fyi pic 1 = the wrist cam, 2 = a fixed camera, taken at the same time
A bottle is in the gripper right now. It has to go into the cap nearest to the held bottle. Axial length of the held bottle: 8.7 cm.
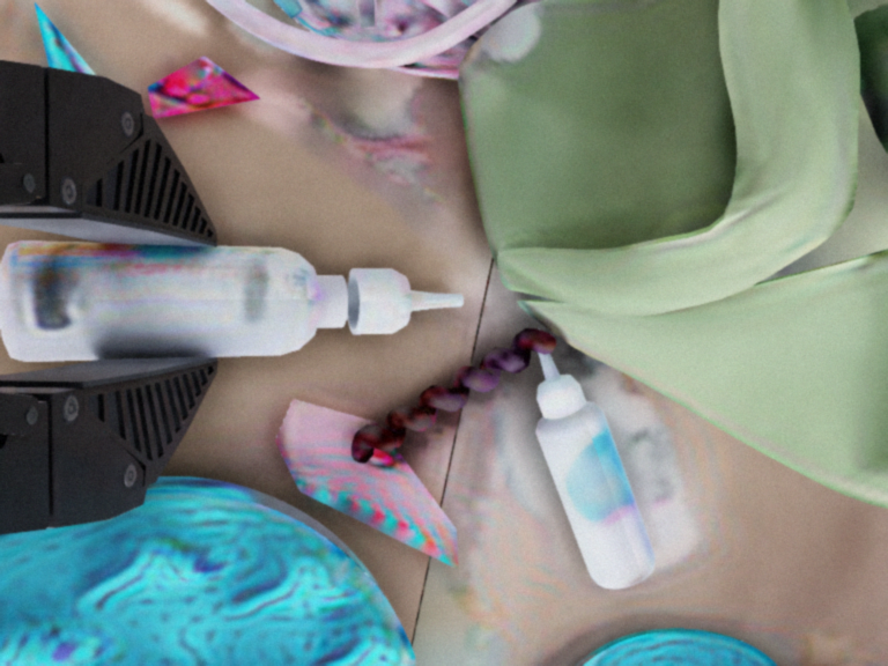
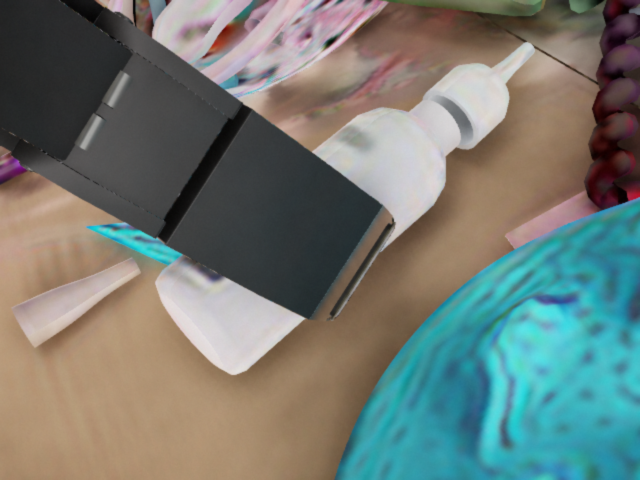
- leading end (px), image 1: [341, 301]
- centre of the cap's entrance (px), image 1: [353, 301]
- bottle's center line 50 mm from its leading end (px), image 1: [161, 301]
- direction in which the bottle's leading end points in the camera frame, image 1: [0.93, -0.02, 0.37]
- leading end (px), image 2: [438, 124]
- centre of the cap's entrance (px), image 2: [449, 120]
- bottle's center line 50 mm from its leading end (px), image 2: [304, 236]
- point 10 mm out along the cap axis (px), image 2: [425, 142]
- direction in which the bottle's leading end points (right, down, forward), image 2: [0.72, -0.61, 0.33]
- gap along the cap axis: 3.9 mm
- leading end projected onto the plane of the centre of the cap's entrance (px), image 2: [448, 115]
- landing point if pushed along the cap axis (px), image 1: [354, 301]

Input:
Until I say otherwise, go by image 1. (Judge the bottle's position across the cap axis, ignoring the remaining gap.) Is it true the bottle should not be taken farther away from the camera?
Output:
No

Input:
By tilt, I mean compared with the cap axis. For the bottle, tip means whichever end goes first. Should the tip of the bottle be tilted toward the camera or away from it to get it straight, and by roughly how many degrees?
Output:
Toward the camera, 2.1°

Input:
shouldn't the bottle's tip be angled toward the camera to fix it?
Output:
yes

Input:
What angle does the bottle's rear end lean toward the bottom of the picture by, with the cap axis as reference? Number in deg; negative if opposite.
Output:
-0.7

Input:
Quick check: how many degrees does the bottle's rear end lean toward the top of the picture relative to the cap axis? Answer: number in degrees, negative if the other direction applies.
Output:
0.7

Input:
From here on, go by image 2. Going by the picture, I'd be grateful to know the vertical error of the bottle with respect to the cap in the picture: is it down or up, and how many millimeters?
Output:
Up, 1.2 mm

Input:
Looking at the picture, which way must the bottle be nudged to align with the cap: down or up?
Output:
Down
